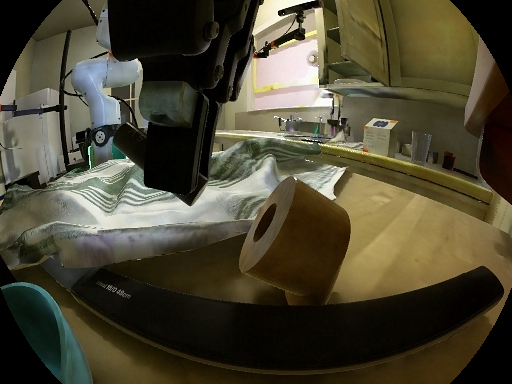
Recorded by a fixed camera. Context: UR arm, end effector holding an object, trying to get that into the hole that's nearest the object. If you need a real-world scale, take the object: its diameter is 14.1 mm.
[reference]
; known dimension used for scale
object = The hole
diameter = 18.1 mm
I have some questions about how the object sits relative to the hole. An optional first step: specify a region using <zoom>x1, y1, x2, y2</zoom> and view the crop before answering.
<zoom>90, 60, 330, 300</zoom>
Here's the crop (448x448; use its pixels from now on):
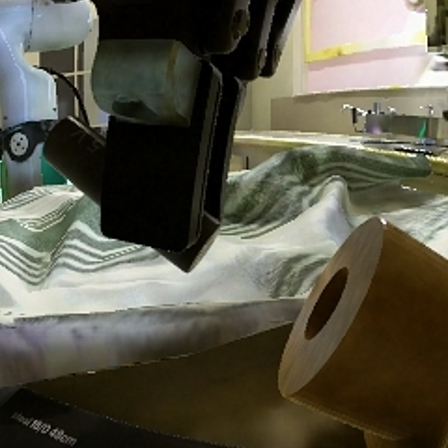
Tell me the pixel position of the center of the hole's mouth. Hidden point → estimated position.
[325, 303]
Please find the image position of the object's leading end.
[207, 251]
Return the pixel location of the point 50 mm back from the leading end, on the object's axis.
[61, 138]
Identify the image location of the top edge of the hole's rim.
[345, 266]
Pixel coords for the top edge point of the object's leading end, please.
[225, 225]
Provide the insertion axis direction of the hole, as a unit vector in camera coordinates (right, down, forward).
[0.86, 0.49, 0.12]
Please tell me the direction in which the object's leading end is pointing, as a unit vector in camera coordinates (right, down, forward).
[0.81, 0.58, 0.13]
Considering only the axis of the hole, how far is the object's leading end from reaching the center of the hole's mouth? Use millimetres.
28.3 mm
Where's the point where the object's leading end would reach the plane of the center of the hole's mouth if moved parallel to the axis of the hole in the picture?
[314, 310]
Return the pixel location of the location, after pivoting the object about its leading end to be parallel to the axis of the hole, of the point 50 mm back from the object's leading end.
[52, 155]
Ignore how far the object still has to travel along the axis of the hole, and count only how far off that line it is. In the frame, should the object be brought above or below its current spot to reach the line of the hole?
Above
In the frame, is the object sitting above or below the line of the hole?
Below
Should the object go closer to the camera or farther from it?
Closer
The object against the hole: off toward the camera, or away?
away
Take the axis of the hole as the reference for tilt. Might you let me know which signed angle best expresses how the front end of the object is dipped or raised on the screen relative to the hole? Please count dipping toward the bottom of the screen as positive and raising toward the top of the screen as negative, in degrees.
+5.6°
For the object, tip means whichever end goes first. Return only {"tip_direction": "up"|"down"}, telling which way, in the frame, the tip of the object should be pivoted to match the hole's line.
{"tip_direction": "up"}
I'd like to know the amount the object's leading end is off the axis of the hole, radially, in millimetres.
6.9 mm
